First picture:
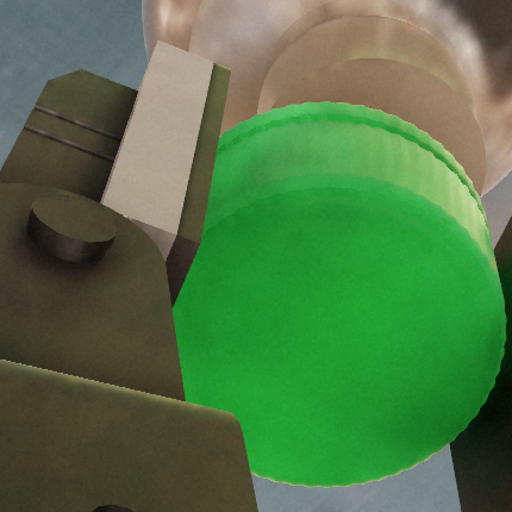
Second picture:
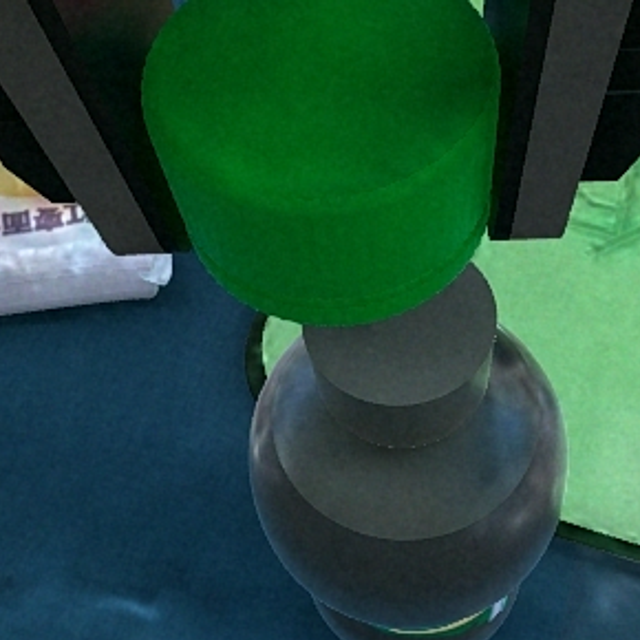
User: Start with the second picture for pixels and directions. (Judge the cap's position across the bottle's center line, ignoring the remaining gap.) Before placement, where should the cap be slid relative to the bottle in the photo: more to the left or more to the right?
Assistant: It should be slid more to the right.
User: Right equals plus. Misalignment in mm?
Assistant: -5.3 mm
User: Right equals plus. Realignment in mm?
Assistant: 5.3 mm
